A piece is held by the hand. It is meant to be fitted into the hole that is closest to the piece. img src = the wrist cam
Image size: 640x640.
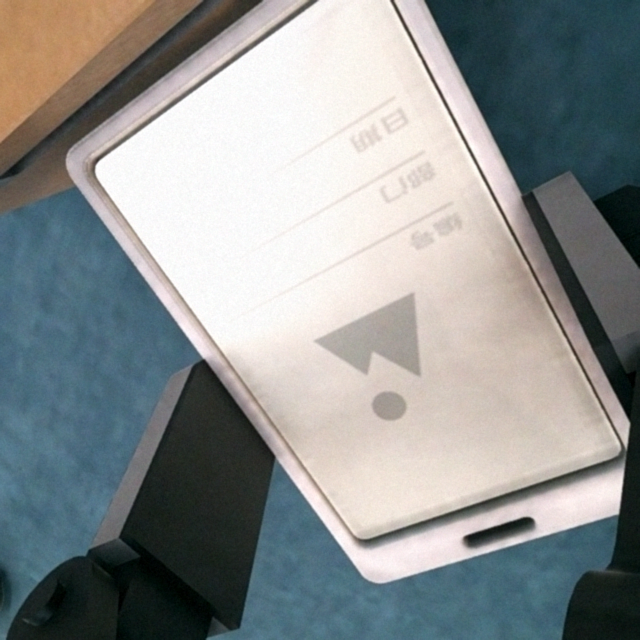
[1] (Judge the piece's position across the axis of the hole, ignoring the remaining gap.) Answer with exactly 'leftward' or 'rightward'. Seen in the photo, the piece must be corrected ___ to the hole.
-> leftward
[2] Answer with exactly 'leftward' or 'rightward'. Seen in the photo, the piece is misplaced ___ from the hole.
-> rightward
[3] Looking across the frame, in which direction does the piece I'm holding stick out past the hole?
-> To the right.
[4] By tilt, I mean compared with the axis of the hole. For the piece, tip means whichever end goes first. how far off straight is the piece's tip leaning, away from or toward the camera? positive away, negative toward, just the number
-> -3°
